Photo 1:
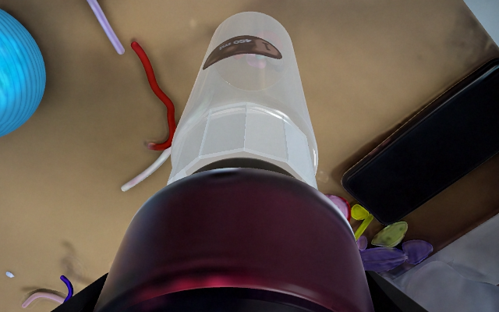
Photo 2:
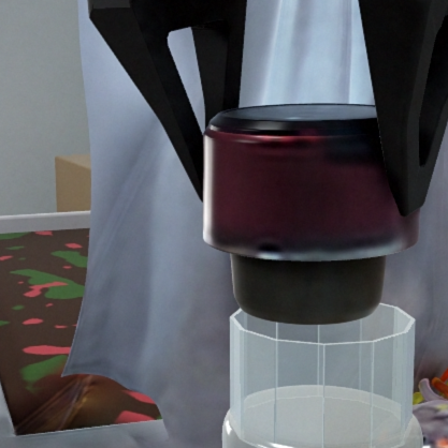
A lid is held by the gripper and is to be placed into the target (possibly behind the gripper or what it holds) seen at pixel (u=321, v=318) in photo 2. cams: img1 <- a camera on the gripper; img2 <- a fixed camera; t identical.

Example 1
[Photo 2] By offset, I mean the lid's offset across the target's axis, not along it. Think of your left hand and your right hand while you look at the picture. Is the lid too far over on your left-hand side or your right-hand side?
It's too far over on the left-hand side.

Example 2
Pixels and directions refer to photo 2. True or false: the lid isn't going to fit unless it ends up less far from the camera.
False
